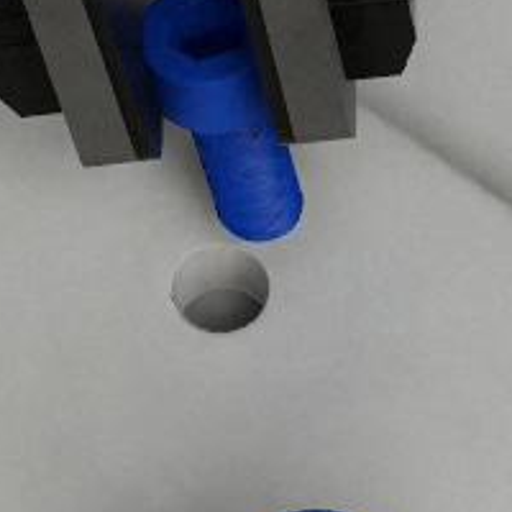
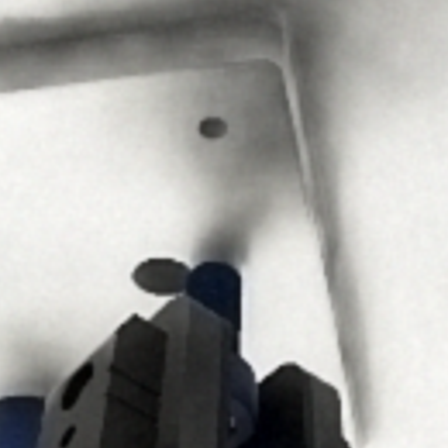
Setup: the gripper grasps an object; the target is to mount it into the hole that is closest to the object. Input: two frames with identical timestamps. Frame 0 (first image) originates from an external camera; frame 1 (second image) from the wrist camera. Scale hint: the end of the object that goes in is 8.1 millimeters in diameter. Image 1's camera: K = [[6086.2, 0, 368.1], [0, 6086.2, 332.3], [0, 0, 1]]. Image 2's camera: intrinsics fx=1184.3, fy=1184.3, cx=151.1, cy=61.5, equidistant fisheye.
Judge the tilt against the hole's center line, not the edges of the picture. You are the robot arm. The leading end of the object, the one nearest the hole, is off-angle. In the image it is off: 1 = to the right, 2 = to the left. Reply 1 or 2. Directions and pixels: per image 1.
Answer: 1

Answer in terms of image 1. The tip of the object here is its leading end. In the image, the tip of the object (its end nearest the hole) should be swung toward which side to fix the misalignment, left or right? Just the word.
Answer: left

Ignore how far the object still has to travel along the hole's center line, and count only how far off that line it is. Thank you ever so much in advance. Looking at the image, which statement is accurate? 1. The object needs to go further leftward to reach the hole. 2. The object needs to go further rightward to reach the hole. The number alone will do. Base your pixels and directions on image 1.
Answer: 1

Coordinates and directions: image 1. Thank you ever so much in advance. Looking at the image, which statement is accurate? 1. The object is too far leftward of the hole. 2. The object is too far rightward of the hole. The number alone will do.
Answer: 2

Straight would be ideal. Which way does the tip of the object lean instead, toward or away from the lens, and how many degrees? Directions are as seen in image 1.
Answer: Toward the lens, 9°

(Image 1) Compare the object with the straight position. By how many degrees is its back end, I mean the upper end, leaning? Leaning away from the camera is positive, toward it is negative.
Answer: +9°

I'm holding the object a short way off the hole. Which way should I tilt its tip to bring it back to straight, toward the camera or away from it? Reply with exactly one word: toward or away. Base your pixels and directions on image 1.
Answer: away

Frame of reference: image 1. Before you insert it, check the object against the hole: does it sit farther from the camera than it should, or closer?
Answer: Farther

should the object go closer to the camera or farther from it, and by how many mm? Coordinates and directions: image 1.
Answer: closer to the camera, 6.7 mm
